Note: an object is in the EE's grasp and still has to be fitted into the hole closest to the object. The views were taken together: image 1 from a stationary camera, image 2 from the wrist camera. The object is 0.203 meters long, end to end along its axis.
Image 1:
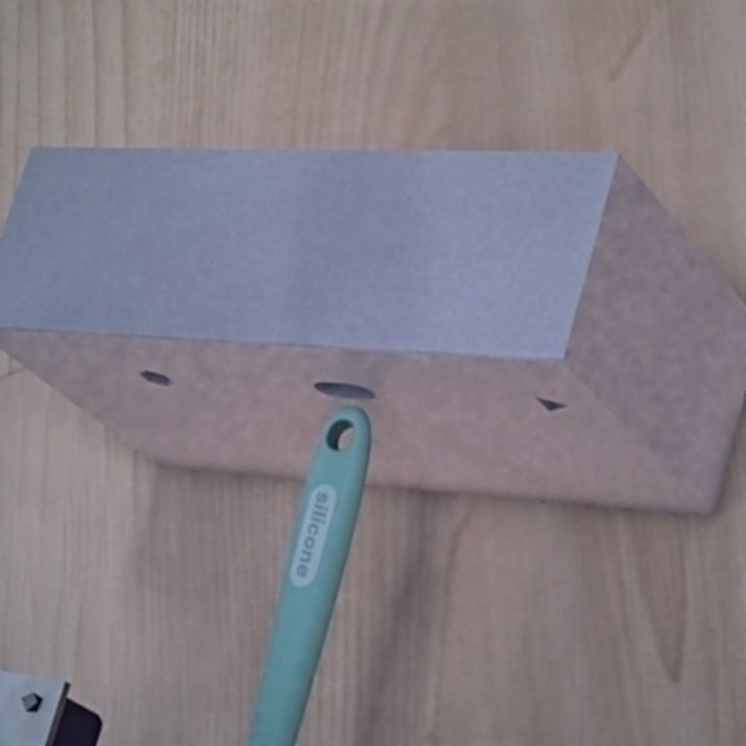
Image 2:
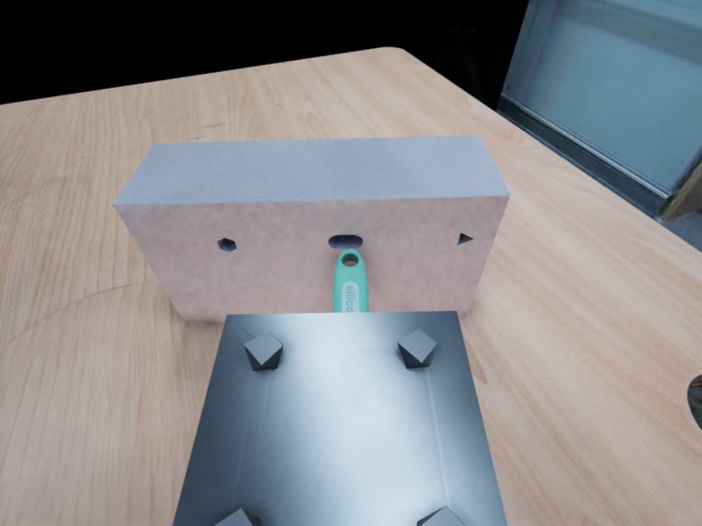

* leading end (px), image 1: (354, 406)
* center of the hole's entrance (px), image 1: (344, 390)
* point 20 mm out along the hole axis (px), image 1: (321, 470)
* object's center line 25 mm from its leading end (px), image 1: (329, 509)
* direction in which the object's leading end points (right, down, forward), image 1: [0.23, -0.94, 0.25]
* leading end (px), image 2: (350, 250)
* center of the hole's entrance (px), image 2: (345, 242)
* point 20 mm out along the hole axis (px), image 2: (345, 274)
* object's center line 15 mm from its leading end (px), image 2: (350, 276)
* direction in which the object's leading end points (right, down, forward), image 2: [-0.01, -0.79, 0.61]
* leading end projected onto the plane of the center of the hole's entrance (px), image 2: (349, 246)
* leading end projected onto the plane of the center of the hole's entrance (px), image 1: (357, 396)

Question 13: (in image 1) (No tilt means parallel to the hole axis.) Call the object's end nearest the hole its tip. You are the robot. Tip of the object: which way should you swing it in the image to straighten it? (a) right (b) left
a

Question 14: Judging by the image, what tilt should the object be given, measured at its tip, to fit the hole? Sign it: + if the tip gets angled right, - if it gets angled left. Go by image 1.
3°

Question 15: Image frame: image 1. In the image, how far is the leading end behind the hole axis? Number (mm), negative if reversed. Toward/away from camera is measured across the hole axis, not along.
+1

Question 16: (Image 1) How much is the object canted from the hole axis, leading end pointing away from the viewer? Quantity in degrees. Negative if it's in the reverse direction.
-5

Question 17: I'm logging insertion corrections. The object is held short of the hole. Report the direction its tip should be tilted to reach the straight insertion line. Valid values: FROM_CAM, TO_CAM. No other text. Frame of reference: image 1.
FROM_CAM

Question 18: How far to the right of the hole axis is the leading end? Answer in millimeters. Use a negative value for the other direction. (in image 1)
+3

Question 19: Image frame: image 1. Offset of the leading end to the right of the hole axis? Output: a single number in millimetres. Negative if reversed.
+3

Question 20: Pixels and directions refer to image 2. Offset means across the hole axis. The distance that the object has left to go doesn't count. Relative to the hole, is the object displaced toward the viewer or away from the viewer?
Away from the viewer

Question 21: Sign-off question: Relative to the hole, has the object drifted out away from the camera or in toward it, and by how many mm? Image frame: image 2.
Out away from the camera, 3 mm

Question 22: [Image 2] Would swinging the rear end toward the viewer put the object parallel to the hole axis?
yes
